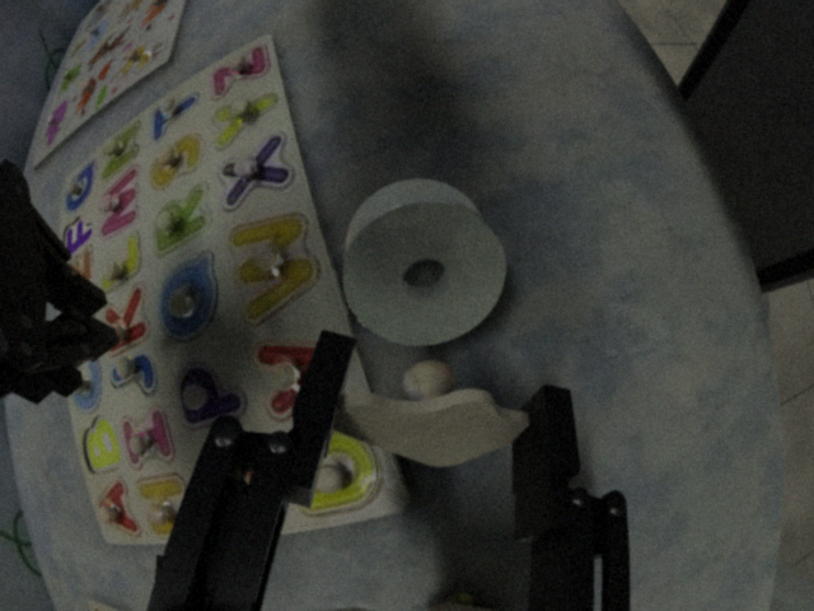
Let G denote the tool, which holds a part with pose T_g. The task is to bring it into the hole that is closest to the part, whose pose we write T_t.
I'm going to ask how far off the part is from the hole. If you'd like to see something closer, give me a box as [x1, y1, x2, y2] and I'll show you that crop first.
[310, 210, 580, 480]
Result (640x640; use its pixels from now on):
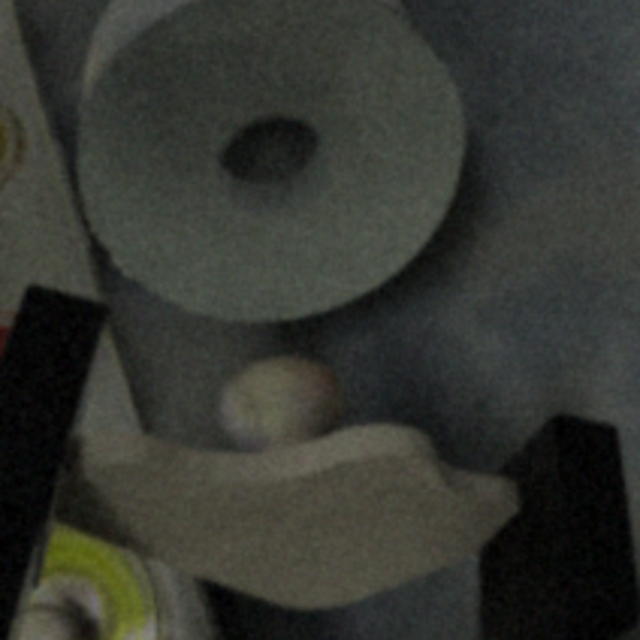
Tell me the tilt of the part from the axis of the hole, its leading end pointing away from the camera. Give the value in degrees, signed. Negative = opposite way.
-13
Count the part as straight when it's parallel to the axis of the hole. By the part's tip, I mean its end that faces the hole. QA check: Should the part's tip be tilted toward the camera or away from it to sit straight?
The tip should be tilted 13° away from the camera.
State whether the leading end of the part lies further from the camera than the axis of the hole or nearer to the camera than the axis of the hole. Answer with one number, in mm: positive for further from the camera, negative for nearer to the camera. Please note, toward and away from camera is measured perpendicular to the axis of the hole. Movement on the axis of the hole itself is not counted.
3.9
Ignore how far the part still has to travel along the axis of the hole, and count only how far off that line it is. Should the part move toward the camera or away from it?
toward
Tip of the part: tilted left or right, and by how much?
Right by 3°
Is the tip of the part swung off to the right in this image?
Yes.
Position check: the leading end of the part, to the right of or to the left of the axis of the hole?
Left
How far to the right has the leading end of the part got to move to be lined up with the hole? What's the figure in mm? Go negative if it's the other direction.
4.7
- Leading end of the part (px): (277, 377)
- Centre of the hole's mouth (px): (274, 168)
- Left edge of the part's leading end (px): (225, 386)
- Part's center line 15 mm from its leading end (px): (296, 509)
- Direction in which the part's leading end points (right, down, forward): [-0.08, -0.71, 0.70]
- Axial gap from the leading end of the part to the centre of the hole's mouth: 34.3 mm
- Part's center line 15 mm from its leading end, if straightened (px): (298, 489)
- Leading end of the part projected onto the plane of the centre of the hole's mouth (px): (244, 201)
